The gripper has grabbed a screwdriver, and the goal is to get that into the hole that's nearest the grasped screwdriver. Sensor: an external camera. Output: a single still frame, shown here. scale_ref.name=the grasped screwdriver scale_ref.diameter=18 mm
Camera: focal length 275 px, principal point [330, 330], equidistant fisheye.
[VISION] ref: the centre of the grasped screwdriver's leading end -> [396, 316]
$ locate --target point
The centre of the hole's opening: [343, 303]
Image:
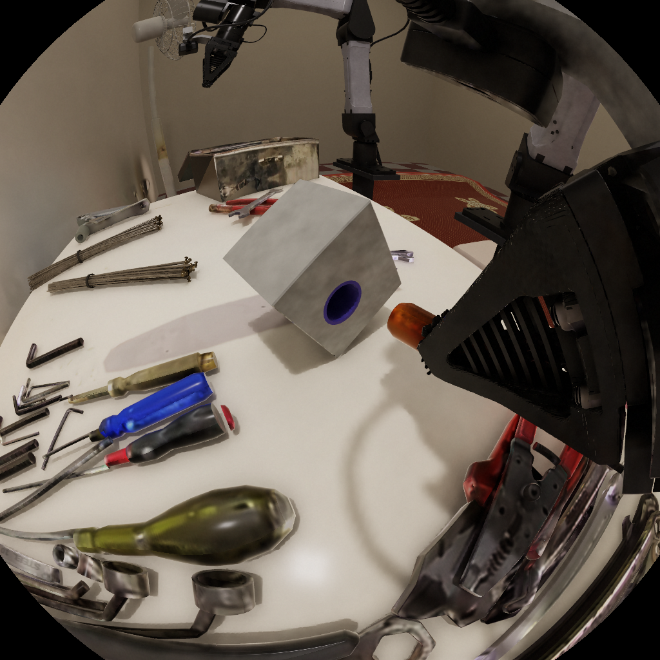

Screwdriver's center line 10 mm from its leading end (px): [414, 327]
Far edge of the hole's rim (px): [353, 309]
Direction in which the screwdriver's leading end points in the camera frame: [-0.68, -0.46, 0.57]

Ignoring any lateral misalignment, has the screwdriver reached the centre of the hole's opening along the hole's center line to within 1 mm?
No
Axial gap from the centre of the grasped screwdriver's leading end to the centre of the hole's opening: 33 mm
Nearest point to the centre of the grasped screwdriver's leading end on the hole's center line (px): [389, 337]
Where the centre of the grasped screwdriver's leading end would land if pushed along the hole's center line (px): [347, 284]

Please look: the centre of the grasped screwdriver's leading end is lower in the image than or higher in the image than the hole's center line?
Higher

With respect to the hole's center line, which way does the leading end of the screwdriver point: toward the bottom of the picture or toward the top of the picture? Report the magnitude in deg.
Down, 5.0°

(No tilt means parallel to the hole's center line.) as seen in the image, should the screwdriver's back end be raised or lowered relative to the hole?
it should be lowered.

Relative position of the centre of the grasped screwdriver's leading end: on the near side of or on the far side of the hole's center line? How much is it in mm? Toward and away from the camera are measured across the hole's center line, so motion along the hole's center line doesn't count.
Near side, 7 mm

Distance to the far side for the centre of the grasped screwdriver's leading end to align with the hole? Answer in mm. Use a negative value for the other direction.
7
